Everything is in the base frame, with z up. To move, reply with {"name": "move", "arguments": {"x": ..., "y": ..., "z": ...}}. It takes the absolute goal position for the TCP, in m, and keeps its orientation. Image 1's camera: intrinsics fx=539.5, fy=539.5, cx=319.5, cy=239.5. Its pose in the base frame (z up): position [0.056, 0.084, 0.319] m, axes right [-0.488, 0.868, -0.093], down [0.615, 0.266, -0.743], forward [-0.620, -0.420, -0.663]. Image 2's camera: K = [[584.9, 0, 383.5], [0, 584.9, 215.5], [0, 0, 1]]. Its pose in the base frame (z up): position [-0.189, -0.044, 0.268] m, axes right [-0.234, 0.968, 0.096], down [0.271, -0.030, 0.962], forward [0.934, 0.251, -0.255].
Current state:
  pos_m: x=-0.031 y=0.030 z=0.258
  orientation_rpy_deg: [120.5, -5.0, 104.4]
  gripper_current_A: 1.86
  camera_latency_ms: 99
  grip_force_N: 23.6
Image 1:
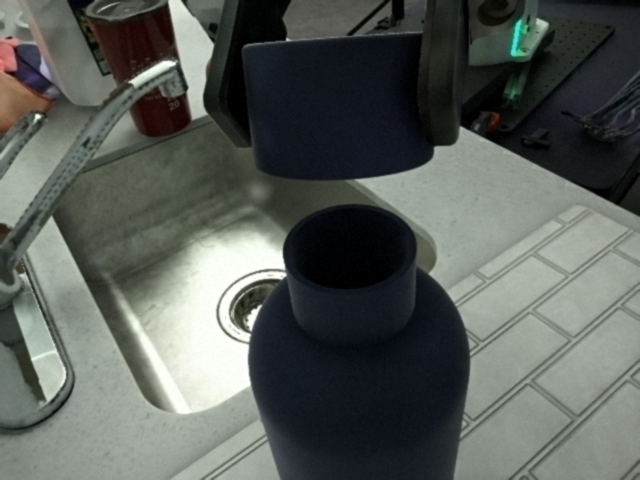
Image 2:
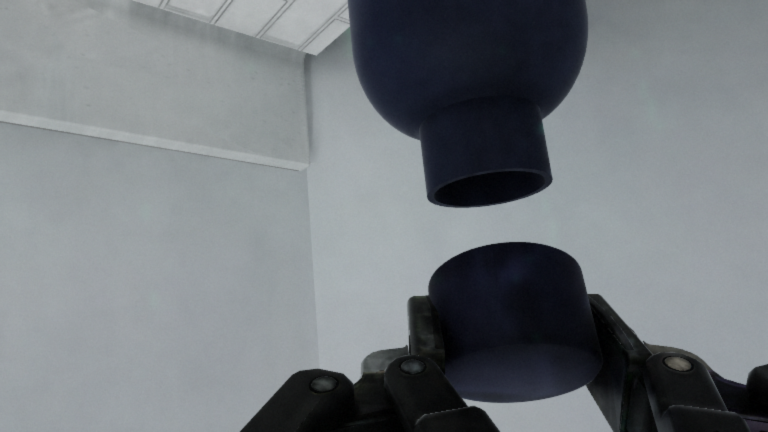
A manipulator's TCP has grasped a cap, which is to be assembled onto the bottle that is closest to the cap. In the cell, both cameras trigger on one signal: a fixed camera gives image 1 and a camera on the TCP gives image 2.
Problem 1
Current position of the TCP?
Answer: x=-0.031 y=0.030 z=0.258

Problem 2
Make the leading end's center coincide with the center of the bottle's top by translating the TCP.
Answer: {"name": "move", "arguments": {"x": -0.031, "y": 0.030, "z": 0.231}}
